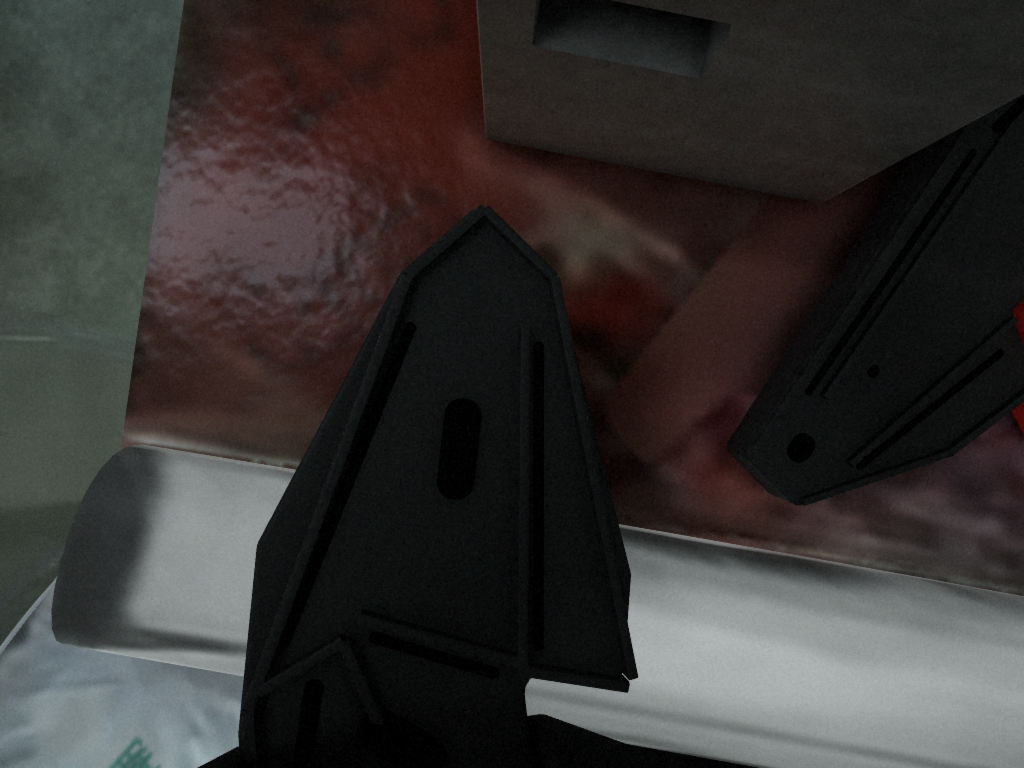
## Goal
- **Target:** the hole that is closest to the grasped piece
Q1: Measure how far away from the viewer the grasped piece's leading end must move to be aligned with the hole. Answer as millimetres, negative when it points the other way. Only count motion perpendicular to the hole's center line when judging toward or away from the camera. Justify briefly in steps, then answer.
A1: Leading end at (480,217), hole at (625,36)
Gap along the axis ≈ 25.1 mm
Pushed straight in, it lands at (516,22)
Its miss has a component of 7.4 px away from the viewer
Scale that way ≈ 4.64 px/mm
Offset = 7.4 / 4.64 = 1.6 mm
Answer: -1.6
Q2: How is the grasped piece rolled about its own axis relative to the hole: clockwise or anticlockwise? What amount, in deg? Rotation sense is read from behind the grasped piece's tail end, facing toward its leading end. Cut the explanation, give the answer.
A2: clockwise, 10°
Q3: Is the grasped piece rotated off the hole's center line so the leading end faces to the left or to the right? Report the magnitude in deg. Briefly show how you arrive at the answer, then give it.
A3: Leading end at (480,217)
50 mm back along its center line: (447,617)
If it were straight, that would be at (409,603)
The difference has a component of 41.8 px to the right
At about 7.99 px/mm, that's 41.8 / 7.99 = 5.2 mm
Its tail end leans asin(5.2 / 50) = 6° that way, so its leading end points to the left
Answer: left, 6°
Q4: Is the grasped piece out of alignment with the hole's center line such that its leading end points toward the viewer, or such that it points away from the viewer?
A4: away
